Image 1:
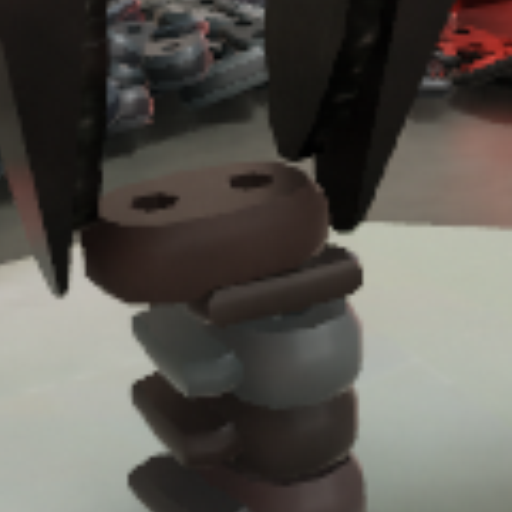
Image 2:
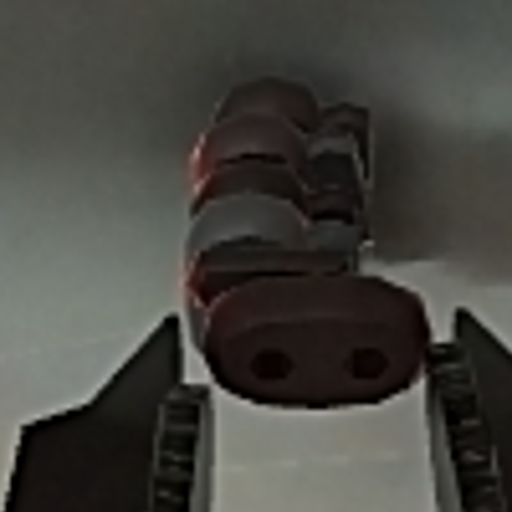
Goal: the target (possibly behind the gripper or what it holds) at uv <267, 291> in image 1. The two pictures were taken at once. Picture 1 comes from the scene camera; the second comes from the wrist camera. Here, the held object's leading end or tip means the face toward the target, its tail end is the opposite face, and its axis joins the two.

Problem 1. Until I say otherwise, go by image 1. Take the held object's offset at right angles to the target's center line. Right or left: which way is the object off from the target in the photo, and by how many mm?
Left, 5 mm
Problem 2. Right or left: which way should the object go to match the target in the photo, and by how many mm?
Right, 5 mm
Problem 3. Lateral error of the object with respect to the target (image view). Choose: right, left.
Left
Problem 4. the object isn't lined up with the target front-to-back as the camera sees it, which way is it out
forward, toward the camera
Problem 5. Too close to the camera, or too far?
Too close.
